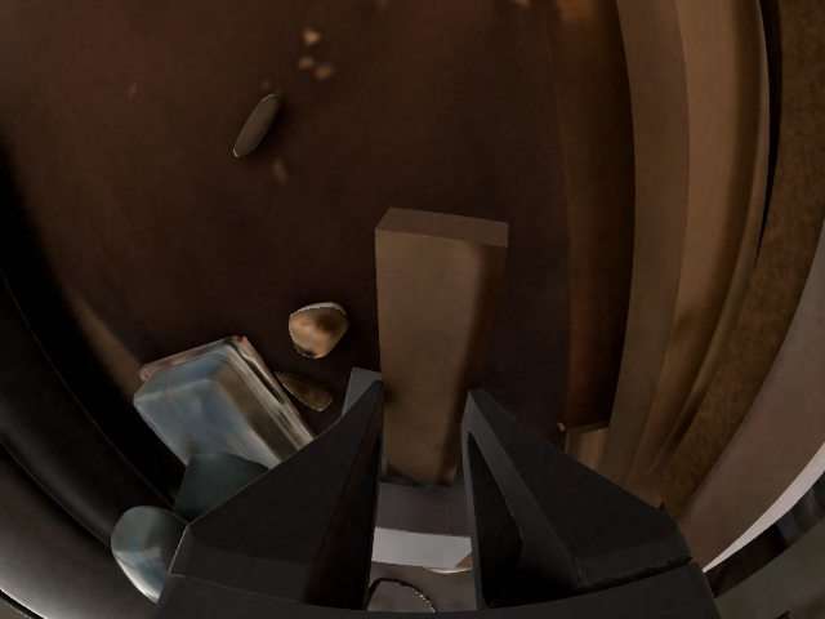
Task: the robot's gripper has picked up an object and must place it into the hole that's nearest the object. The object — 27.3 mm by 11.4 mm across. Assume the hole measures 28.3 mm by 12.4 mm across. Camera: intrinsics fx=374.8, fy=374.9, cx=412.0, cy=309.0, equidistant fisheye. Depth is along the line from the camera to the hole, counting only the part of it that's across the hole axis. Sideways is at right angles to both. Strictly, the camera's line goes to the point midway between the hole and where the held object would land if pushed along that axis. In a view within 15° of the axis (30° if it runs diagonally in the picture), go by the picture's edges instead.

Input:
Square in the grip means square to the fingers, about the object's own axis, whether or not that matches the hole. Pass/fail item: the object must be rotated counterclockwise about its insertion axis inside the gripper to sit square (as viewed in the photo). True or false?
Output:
True
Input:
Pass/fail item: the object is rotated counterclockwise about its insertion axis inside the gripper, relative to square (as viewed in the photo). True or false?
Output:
False
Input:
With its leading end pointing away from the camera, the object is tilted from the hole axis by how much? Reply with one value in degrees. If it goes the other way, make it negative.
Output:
14
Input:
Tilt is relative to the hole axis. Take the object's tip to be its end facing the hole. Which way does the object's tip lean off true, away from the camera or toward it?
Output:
Away
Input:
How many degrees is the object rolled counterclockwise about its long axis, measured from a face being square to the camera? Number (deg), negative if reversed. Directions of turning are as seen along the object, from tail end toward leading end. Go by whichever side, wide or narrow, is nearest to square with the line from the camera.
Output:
-7
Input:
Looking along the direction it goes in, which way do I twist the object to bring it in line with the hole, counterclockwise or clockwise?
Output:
Twist it 11° counterclockwise.
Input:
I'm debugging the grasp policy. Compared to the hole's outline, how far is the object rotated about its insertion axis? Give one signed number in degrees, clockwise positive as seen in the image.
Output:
11°
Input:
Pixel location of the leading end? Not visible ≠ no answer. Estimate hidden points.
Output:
(422, 470)
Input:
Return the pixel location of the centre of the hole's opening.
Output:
(405, 474)
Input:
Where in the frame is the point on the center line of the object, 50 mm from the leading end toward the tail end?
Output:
(428, 402)
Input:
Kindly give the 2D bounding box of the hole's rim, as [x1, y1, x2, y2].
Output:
[373, 457, 437, 490]
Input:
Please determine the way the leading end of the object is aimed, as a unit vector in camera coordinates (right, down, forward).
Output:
[-0.02, 0.77, 0.64]
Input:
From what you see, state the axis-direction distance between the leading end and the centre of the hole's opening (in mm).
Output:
6.1 mm
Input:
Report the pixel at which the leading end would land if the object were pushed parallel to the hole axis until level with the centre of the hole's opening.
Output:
(418, 477)
